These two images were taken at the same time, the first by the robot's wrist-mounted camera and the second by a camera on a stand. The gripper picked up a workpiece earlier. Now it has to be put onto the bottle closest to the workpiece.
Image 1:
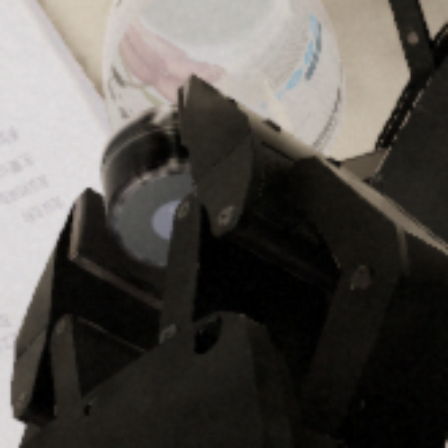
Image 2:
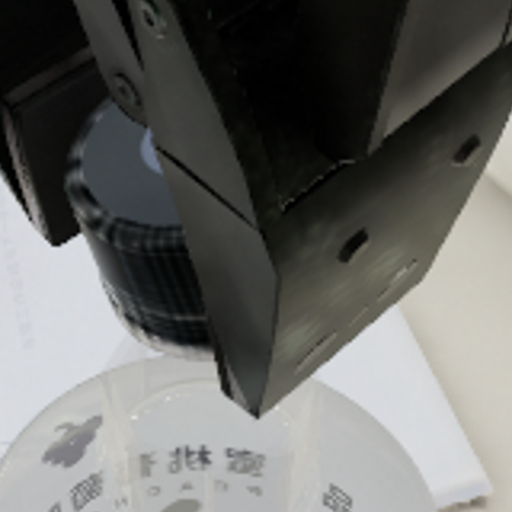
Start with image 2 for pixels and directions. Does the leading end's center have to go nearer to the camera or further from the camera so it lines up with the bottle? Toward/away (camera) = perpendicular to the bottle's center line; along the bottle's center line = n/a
Nearer
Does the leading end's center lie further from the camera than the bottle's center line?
Yes
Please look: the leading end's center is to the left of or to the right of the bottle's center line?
Right
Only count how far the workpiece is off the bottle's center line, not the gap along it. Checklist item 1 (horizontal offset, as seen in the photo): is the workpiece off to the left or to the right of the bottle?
Right
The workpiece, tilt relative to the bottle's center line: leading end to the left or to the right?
Right
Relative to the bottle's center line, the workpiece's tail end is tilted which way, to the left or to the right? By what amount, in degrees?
Left, 15°
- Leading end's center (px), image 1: (173, 161)
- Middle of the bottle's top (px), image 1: (236, 148)
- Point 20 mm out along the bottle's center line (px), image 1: (243, 185)
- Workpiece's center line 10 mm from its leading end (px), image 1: (176, 189)
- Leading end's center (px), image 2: (233, 258)
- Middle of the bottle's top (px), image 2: (211, 382)
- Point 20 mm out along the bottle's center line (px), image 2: (212, 269)
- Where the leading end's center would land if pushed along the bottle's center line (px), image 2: (231, 291)
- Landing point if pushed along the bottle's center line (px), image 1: (172, 150)
